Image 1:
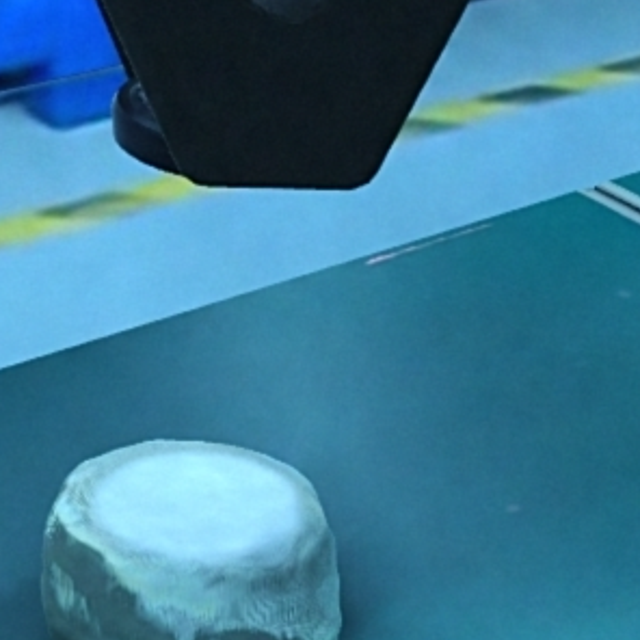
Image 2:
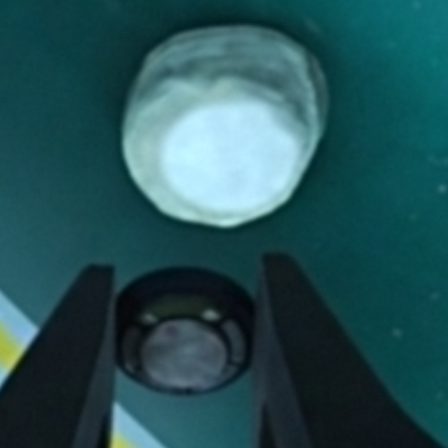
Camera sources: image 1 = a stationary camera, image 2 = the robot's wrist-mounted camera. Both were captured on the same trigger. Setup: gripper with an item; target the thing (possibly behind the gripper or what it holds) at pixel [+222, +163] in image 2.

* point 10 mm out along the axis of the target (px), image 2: [224, 214]
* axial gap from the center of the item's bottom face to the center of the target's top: 30.1 mm
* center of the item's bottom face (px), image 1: [214, 140]
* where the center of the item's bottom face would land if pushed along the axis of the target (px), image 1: [207, 467]
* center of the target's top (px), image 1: [190, 496]
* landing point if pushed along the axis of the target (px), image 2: [185, 152]
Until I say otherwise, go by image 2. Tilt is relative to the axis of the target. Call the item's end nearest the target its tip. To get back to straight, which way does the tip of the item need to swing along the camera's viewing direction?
Toward the camera
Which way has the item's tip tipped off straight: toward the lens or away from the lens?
Away from the lens, by 3.1°.
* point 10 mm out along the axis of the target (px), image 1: [192, 392]
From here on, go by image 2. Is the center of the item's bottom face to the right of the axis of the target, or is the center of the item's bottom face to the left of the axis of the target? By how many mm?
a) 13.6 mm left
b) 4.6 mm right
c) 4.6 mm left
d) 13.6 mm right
c
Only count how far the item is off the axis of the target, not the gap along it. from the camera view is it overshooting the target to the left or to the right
to the left
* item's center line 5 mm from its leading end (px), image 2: [183, 357]
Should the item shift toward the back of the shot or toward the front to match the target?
Toward the back
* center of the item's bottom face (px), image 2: [184, 324]
